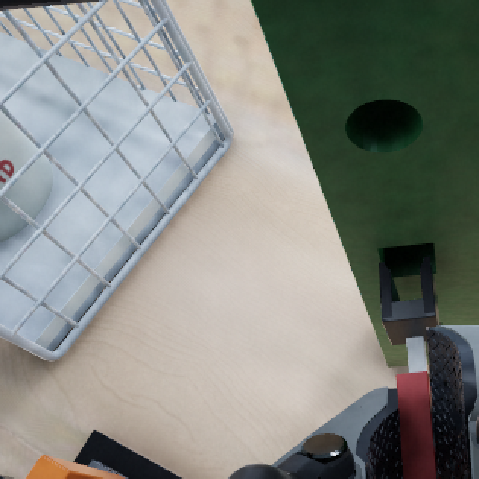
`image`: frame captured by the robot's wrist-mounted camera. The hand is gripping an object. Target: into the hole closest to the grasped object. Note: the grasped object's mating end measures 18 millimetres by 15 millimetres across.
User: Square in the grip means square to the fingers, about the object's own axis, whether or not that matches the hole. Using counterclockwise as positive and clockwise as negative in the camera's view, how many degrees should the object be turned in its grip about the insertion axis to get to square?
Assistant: -5°
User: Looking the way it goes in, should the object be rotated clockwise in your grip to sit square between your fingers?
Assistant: Yes
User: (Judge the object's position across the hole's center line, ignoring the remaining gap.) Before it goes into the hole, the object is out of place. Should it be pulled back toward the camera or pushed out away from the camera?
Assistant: Pulled back
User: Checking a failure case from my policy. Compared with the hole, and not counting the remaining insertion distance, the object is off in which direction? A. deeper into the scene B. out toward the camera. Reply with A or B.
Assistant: A
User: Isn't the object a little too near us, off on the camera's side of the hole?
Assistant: No
